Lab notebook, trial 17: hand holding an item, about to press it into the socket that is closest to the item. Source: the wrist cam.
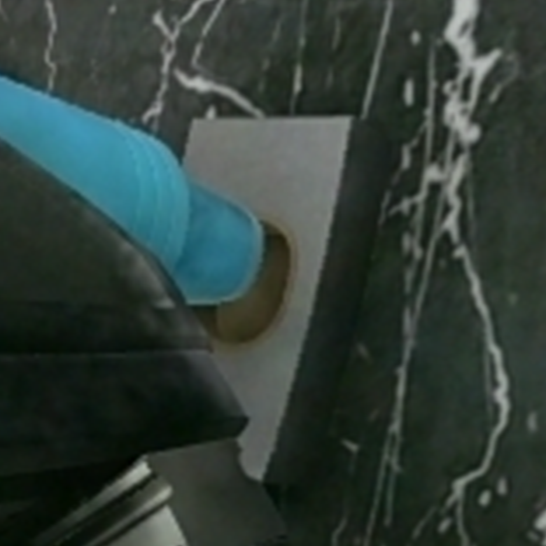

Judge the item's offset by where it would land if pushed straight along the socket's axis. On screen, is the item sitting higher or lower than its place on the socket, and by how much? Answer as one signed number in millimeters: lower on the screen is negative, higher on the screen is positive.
+4.3 mm
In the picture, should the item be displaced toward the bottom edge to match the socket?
Yes
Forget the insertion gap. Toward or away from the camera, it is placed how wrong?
Too much toward the camera
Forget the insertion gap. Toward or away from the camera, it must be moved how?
Away from the camera
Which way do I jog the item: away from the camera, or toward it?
away
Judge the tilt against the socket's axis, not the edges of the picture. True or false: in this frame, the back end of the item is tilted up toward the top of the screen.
False
